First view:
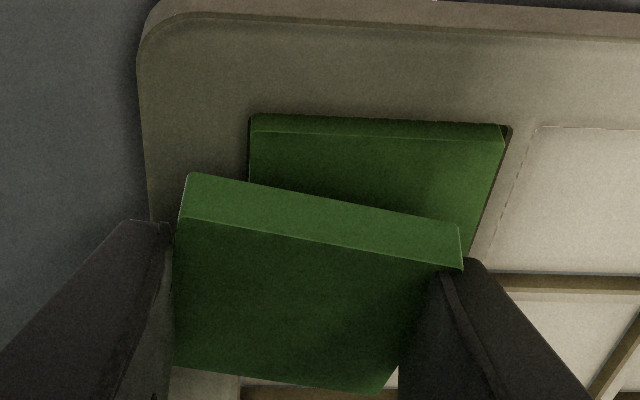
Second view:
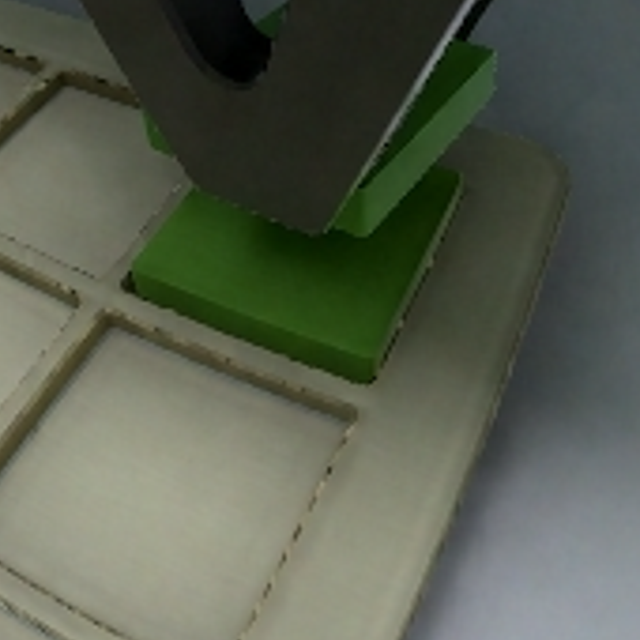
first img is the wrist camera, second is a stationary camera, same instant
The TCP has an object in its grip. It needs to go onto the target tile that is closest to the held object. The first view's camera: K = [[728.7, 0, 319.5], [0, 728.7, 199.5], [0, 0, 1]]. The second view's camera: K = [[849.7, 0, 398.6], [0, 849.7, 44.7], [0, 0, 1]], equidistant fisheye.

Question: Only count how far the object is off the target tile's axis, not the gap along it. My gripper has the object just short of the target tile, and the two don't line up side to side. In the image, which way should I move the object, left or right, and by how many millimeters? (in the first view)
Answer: Right, 7.4 mm
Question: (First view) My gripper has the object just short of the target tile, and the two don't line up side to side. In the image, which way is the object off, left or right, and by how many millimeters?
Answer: Left, 7.4 mm
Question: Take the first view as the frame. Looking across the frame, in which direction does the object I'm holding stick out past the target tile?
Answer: To the left.
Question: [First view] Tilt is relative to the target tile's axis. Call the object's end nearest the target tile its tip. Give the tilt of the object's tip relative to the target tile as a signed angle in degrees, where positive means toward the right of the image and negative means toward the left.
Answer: +4.1°
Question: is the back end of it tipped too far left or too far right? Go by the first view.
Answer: left
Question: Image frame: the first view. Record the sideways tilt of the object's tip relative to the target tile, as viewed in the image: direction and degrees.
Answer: Right, 4.1°
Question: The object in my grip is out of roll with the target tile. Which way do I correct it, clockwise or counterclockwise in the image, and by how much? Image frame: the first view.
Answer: Counterclockwise, by 9.2°.
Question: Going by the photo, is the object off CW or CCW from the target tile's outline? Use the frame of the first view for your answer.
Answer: It's off 9.2° CW.
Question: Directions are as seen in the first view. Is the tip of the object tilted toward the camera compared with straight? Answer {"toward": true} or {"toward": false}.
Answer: {"toward": true}
